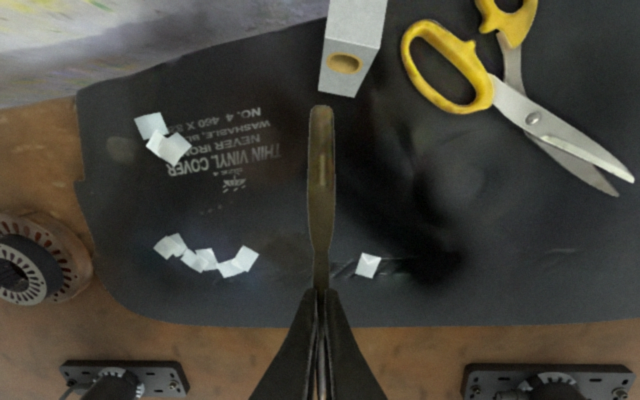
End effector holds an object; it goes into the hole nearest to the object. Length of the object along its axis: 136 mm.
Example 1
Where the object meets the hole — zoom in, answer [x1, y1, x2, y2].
[220, 10, 440, 230]
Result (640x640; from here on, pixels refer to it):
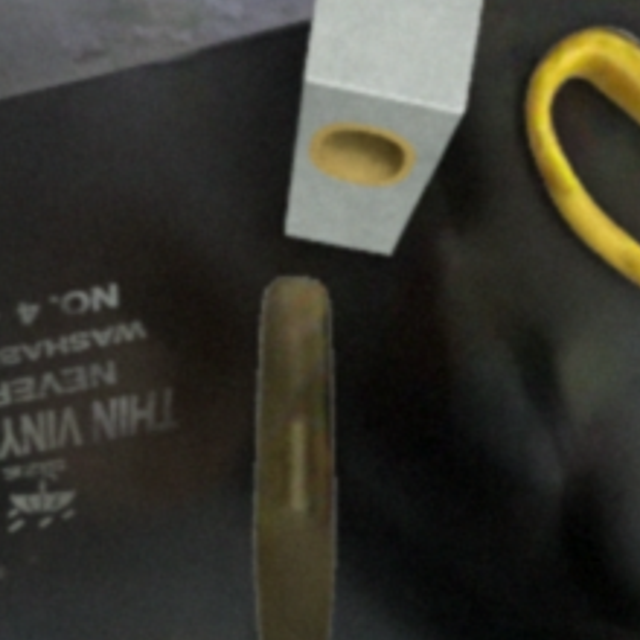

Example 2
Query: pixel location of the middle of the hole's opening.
x=361, y=156

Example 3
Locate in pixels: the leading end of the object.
x=295, y=288

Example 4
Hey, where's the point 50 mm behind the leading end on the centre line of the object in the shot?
x=293, y=564

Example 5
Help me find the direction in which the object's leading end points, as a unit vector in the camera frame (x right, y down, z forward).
[0.01, -0.99, 0.15]

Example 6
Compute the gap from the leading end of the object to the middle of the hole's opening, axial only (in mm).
31 mm

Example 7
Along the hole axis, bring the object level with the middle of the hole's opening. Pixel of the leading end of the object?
x=322, y=116

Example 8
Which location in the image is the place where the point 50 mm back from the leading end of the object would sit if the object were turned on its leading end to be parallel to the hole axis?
x=253, y=562

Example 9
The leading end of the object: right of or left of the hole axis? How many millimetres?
Left, 8 mm

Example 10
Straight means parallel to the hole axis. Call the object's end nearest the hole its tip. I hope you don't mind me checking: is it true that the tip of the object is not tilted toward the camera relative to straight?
Yes

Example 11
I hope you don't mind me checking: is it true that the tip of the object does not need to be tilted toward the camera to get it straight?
No

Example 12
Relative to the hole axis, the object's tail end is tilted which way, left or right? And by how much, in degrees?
Right, 8.1°

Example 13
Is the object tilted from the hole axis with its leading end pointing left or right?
Left

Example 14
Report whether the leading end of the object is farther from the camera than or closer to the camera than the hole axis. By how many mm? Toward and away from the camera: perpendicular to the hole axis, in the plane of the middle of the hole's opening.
Closer, 9 mm
